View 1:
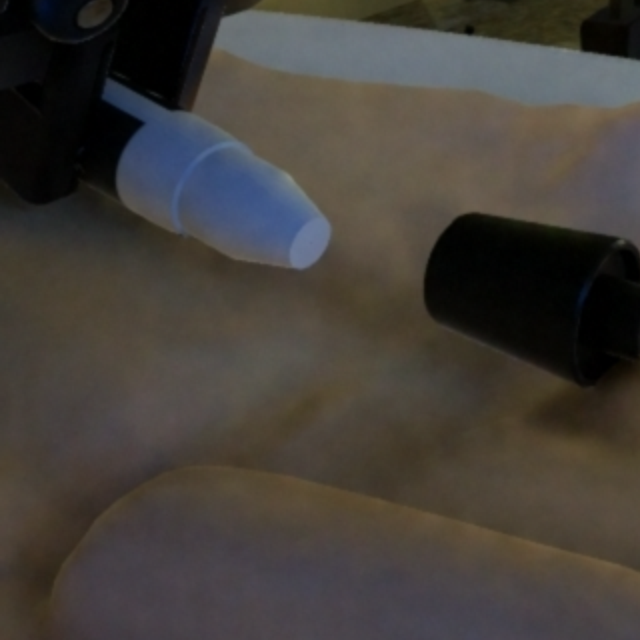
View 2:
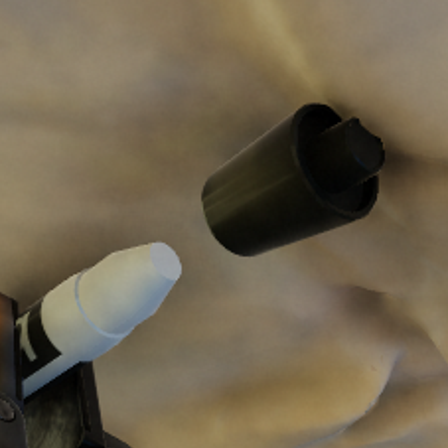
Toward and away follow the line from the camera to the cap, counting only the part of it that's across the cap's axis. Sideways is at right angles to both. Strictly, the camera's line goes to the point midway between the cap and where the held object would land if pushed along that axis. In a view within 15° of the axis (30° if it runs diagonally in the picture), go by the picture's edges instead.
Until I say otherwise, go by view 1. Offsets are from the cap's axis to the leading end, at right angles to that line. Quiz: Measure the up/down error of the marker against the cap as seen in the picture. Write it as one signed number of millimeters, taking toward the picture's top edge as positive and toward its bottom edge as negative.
-2.5 mm
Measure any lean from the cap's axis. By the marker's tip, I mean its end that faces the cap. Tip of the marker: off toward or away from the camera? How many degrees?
Away, 6°
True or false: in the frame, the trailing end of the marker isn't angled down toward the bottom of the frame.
True
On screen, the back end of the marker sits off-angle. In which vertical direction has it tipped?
Up
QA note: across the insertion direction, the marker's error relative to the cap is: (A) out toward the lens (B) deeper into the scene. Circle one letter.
A
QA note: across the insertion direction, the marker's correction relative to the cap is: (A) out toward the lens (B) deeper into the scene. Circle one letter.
B
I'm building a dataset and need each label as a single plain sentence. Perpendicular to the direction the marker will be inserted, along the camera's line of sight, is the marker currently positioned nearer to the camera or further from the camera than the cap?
It is positioned nearer to the camera.
